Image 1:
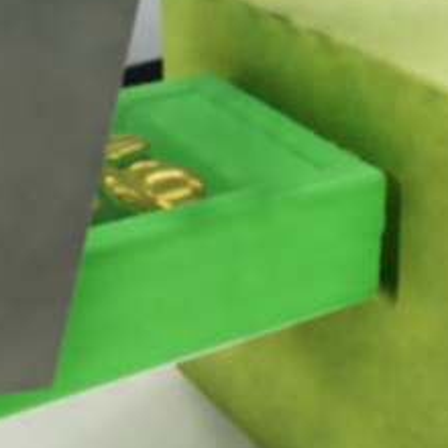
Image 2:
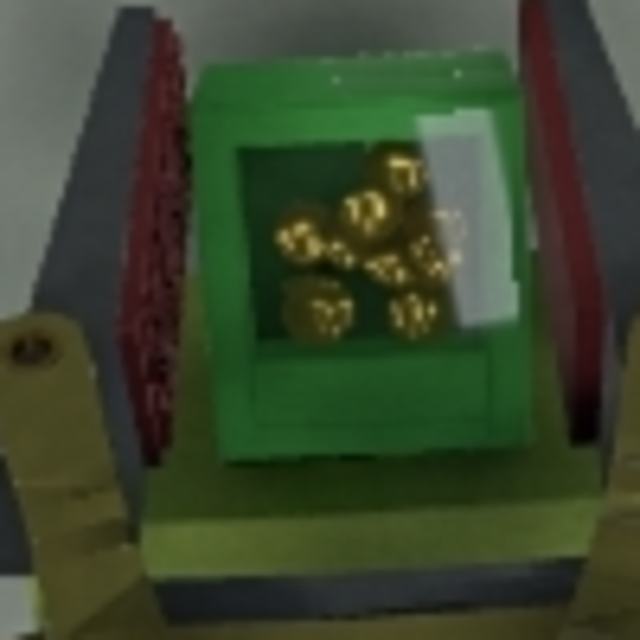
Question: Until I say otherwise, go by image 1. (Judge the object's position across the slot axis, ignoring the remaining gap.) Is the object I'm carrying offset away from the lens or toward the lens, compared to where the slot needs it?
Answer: It's offset toward the lens.
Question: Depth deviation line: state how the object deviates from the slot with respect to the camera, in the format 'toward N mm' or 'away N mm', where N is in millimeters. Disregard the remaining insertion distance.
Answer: toward 1.2 mm
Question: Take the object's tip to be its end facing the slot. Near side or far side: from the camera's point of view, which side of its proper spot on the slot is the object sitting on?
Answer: Near side
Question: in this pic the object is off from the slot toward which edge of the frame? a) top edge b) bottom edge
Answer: a
